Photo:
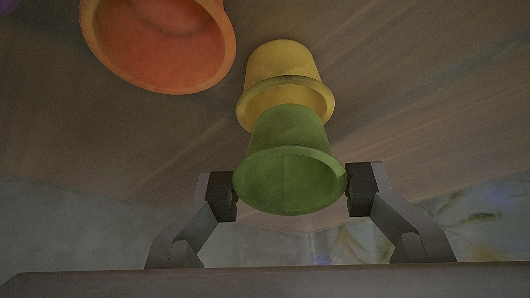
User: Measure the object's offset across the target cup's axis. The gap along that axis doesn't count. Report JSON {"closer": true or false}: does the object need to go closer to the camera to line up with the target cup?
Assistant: {"closer": false}
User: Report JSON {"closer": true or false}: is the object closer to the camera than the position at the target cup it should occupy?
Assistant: {"closer": true}
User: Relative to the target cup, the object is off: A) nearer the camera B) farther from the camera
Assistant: A
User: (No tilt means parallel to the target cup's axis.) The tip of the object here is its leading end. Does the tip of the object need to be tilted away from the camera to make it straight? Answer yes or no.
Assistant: no
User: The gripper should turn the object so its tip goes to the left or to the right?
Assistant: So the tip goes to the left.
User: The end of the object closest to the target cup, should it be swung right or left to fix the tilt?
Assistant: It should be swung left.
